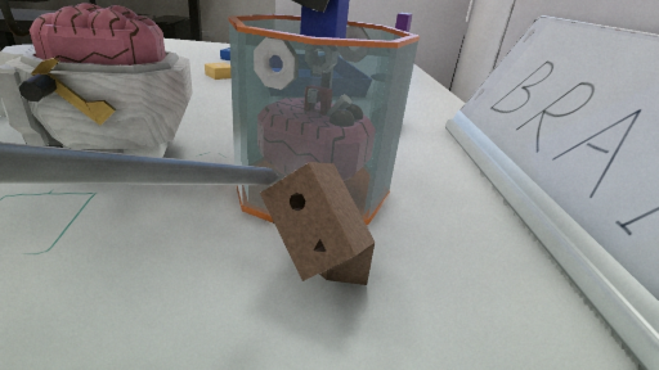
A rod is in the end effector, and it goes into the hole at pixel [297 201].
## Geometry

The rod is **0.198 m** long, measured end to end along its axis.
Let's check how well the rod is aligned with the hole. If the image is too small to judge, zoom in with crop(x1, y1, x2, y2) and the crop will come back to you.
crop(200, 100, 330, 230)
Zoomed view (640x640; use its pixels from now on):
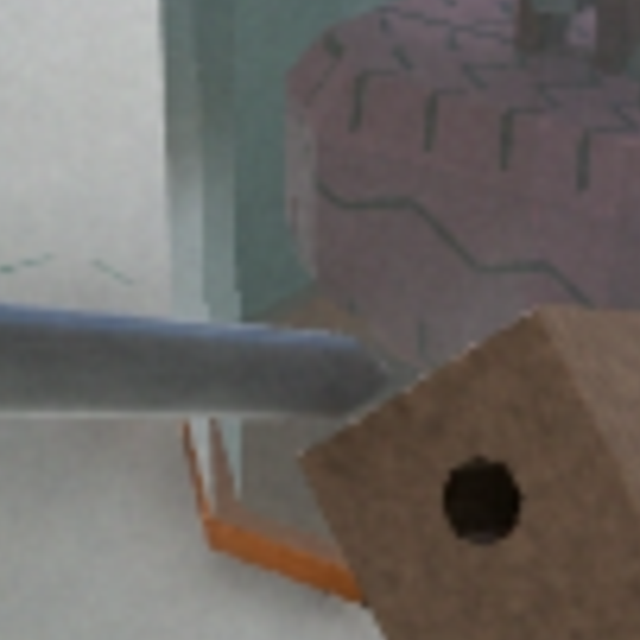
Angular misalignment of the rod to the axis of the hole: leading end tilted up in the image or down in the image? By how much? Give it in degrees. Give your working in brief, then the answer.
Leading end at (380, 378)
30 mm back along its center line: (149, 366)
If it were straight, that would be at (139, 384)
The difference has a component of 16.8 px up in the image
At about 16.13 px/mm, that's 16.8 / 16.13 = 1.0 mm
Its rear end leans asin(1.0 / 30) = 2° that way, so its leading end points down in the image
Answer: Down, 2°
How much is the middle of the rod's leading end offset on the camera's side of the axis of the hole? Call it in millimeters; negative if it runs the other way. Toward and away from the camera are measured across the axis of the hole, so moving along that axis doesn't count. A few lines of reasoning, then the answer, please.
Leading end at (380, 378), hole at (481, 501)
Gap along the axis ≈ 8.6 mm
Pushed straight in, it lands at (432, 377)
Its miss has a component of 37.0 px farther from the camera
Scale that way ≈ 10.97 px/mm
Offset = 37.0 / 10.97 = 3.4 mm
Answer: -3.4
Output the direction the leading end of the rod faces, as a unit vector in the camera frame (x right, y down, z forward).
[0.34, 0.00, 0.94]
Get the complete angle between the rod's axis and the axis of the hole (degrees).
3°
